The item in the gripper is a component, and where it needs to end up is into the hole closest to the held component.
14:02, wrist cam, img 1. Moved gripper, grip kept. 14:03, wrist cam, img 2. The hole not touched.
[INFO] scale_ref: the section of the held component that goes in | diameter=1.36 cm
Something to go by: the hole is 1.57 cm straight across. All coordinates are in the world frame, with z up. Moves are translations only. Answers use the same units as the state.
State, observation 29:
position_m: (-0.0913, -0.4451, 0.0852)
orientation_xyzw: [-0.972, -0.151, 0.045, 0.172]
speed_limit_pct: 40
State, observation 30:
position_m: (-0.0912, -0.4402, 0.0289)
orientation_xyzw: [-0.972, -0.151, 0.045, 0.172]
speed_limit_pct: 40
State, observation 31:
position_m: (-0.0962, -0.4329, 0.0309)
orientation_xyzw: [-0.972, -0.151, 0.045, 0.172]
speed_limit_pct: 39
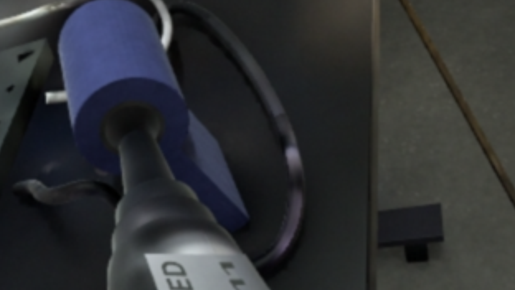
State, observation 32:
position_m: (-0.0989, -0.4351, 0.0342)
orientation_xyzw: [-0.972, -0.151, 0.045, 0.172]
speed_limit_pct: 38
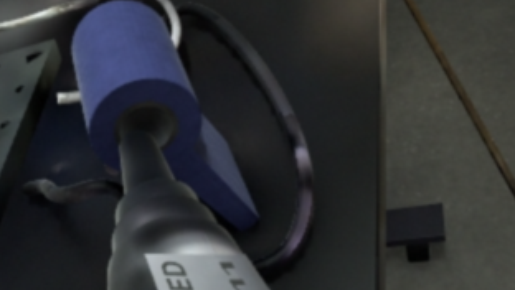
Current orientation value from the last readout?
[-0.972, -0.151, 0.045, 0.172]
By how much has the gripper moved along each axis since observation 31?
(-0.0027, -0.0022, 0.0033)
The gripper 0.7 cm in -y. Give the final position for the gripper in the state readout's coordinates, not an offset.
(-0.0989, -0.4421, 0.0342)
